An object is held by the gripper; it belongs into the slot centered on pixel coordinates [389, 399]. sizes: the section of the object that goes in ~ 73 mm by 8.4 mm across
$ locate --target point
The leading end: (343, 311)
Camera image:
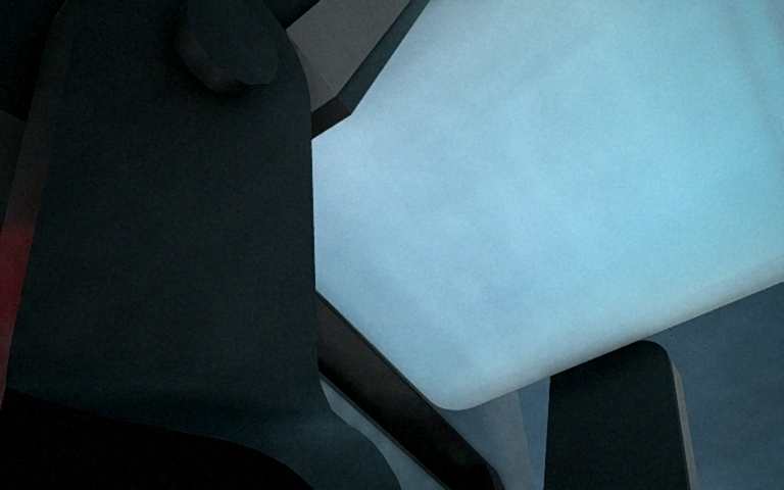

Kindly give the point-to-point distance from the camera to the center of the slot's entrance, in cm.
9.8 cm

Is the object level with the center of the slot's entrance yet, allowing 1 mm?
yes

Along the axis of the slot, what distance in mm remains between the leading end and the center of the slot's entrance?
0.3 mm

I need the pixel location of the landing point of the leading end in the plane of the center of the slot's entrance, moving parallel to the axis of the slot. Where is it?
(342, 311)

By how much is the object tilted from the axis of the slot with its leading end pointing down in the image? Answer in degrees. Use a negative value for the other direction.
0

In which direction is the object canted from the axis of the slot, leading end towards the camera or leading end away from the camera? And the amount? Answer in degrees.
0°

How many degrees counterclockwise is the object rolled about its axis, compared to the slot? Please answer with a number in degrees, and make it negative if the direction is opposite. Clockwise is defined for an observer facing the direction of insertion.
1

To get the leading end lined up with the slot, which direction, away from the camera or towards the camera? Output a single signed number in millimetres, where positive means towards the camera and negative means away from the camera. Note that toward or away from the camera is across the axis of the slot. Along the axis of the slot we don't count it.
-2.1

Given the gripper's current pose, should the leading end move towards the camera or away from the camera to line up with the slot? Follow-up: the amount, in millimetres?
away, 2.1 mm
